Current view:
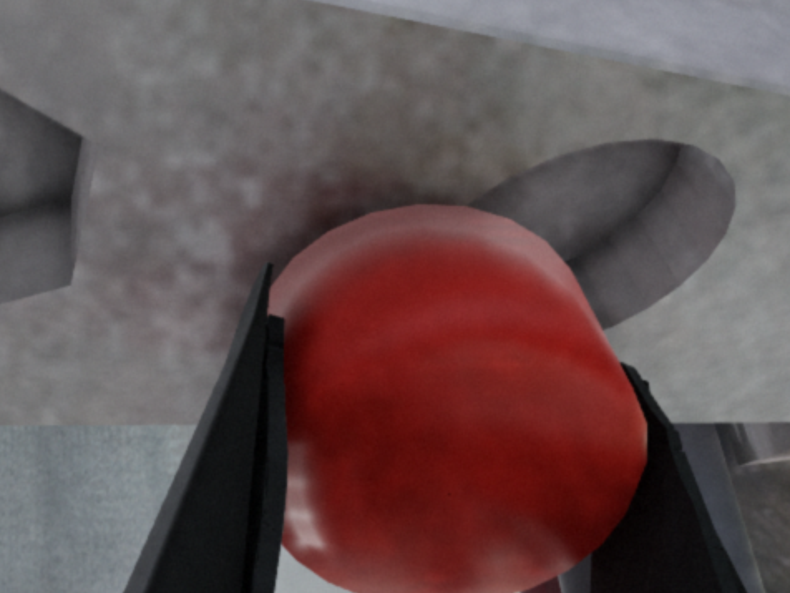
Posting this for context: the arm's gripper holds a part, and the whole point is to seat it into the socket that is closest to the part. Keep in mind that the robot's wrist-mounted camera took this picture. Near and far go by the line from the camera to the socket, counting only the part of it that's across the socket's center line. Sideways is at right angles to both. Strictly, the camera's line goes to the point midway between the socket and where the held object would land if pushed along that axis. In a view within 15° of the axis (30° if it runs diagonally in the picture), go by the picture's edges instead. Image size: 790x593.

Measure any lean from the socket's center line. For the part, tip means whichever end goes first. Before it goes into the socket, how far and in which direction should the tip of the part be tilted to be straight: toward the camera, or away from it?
21° toward the camera

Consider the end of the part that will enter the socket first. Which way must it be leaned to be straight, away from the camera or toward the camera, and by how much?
Toward the camera, 21°

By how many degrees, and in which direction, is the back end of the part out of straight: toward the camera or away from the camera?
21°, toward the camera

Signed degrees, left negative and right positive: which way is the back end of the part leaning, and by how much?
-2°

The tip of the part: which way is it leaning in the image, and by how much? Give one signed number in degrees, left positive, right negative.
-2°

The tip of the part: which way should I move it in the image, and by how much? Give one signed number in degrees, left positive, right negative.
2°

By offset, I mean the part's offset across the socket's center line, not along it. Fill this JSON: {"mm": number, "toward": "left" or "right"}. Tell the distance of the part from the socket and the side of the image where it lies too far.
{"mm": 16, "toward": "left"}

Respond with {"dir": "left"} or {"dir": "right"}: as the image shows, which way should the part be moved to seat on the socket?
{"dir": "right"}
